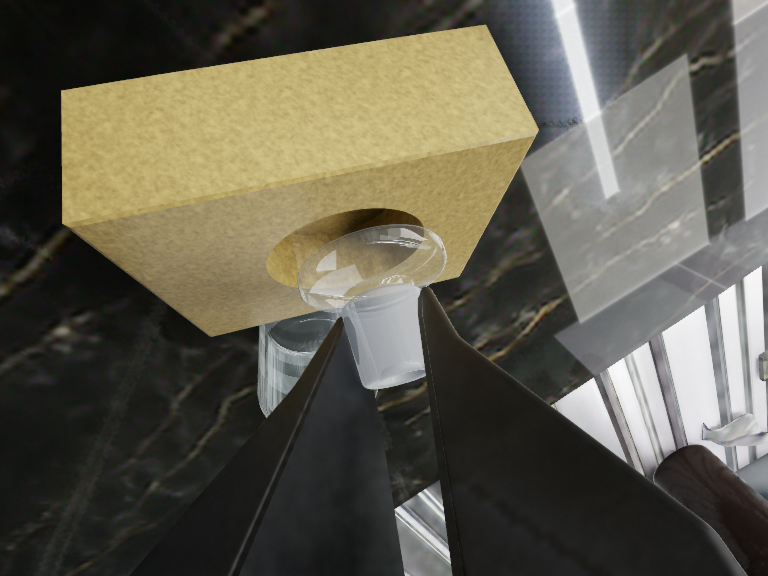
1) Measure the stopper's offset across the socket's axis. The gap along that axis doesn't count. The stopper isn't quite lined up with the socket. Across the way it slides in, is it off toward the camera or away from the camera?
away
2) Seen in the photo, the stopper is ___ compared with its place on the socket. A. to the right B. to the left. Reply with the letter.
A
